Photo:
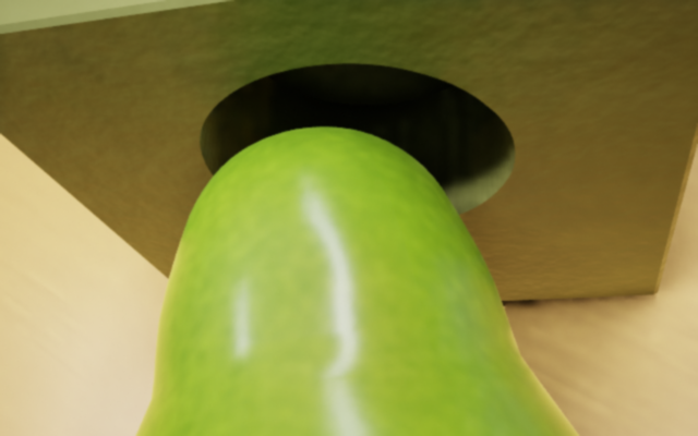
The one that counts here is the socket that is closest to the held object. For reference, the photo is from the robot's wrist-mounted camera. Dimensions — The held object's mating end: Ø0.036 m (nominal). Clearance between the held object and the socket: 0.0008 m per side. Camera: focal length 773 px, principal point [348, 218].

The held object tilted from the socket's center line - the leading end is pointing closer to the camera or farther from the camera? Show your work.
If it were straight, the held object would be seen about 58° from end-on
It's seen about 66° from end-on
Its back end leans 66 - 58 = 8° farther from the camera, so its leading end points closer to the camera
=> closer
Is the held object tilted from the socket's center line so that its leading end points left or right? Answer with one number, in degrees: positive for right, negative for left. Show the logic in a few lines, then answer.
Leading end at [306, 144]
20 mm back along its center line: [328, 315]
If it were straight, that would be at [291, 308]
The difference has a component of 37.1 px right
At about 9.54 px/mm, that's 37.1 / 9.54 = 3.9 mm
Its back end leans asin(3.9 / 20) = 11° that way, so its leading end points left
=> -11
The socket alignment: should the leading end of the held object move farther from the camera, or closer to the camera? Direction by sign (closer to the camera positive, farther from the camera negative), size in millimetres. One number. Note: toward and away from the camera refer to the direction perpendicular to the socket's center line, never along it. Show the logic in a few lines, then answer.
Leading end at [306, 144], socket at [355, 162]
Gap along the axis ≈ 1.0 mm
Pushed straight in, it lands at [306, 137]
Its miss has a component of 21.6 px closer to the camera
Scale that way ≈ 4.49 px/mm
Offset = 21.6 / 4.49 = 4.8 mm
=> -4.8
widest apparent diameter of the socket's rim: 315 px
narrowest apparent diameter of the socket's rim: 166 px
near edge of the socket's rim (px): [368, 64]
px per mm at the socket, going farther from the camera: 4.3
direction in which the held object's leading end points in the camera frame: [-0.14, -0.94, 0.31]
